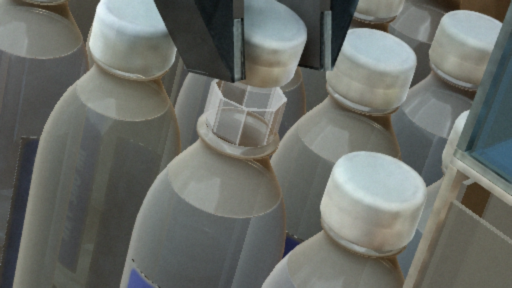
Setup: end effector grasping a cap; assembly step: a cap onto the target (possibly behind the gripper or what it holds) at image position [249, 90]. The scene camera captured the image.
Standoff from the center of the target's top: 8.6 mm
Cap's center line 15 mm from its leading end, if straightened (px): (259, 23)
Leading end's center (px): (249, 60)

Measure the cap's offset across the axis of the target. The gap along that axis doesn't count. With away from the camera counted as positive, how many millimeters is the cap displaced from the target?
5.4 mm
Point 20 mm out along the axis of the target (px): (263, 41)
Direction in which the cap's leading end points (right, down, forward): [-0.30, 0.77, 0.56]
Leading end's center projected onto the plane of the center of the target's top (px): (243, 81)

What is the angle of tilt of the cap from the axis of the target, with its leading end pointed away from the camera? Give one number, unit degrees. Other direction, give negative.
3
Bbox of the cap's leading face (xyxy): [204, 33, 293, 88]

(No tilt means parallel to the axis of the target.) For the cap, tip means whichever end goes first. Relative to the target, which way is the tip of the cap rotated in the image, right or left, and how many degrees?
Left, 4 degrees
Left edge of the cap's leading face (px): (205, 45)
